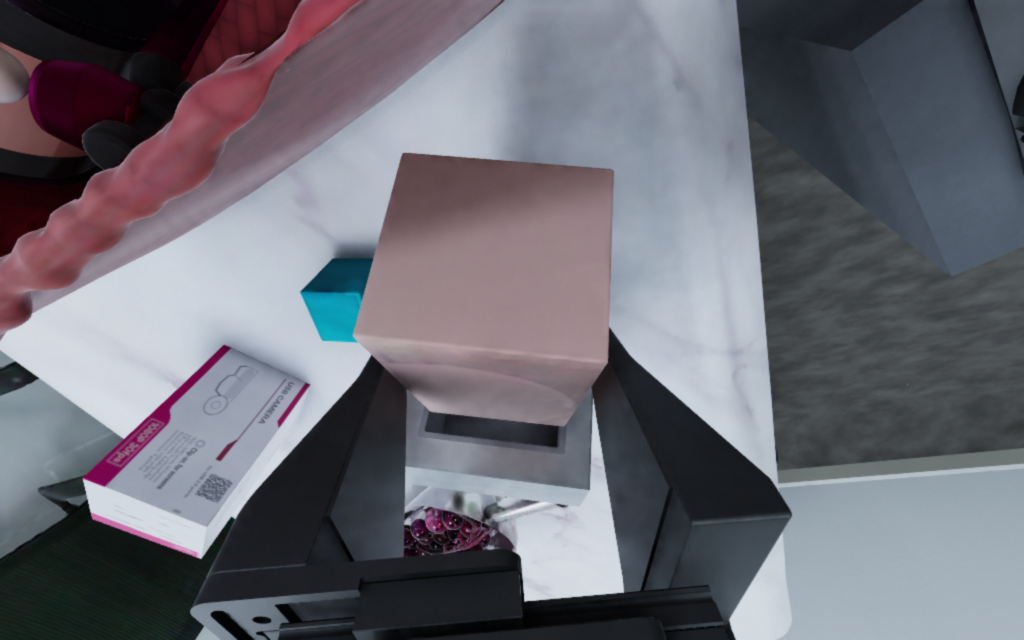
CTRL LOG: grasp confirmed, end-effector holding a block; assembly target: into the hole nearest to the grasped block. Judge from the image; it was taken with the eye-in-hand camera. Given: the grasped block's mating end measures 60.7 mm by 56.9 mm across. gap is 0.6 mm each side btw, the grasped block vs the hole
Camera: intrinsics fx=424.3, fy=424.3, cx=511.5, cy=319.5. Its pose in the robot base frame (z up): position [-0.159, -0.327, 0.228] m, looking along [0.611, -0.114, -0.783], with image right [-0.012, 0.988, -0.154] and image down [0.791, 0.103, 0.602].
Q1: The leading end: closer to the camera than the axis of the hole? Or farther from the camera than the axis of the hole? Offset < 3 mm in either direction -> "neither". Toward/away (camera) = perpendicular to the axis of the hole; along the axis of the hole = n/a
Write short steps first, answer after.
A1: Leading end at [504, 358], hole at [499, 380]
Gap along the axis ≈ 12.7 mm
Pushed straight in, it lands at [505, 369]
Its miss has a component of 9.4 px farther from the camera
Scale that way ≈ 1.87 px/mm
Offset = 9.4 / 1.87 = 5.0 mm
So: farther

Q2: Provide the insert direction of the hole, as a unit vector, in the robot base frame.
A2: [0.93, 0.00, -0.36]

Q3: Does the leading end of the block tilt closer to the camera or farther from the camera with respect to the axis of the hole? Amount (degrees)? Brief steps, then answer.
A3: If it were straight, the block would be seen about 26° from end-on
It's seen about 17° from end-on
Its back end leans 26 - 17 = 9° closer to the camera, so its leading end points farther from the camera
So: farther, 9°

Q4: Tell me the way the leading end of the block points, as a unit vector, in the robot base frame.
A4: [0.87, -0.06, -0.50]

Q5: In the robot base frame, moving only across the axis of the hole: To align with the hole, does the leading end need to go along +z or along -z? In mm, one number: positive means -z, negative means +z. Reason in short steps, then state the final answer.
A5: Move right ≈ -3.7 mm, along [-0.11, 0.96, -0.27]
Move farther from the camera ≈ -5.0 mm, along [-0.34, -0.29, -0.89]
z: -3.7 × -0.27 + -5.0 × -0.89 = 5.4 mm
So: -5.4

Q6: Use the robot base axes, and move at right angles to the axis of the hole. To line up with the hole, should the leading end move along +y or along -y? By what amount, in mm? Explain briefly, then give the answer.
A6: Move right ≈ -3.7 mm, along [-0.11, 0.96, -0.27]
Move farther from the camera ≈ -5.0 mm, along [-0.34, -0.29, -0.89]
y: -3.7 × 0.96 + -5.0 × -0.29 = -2.1 mm
So: -y, 2.1 mm

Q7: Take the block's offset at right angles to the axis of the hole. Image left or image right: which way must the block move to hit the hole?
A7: Image left

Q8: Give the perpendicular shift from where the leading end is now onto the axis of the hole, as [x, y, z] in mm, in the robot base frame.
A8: [2.1, -2.1, 5.5]

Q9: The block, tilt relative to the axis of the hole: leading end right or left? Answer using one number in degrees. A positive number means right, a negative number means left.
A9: -1

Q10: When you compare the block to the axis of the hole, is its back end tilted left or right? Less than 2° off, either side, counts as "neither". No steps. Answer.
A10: neither

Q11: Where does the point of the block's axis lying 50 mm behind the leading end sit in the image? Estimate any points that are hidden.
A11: [500, 317]

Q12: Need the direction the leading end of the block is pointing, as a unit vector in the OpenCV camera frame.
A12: [0.01, 0.38, 0.93]

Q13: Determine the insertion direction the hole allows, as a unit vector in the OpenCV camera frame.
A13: [0.04, 0.52, 0.85]

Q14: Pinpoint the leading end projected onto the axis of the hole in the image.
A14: [497, 369]
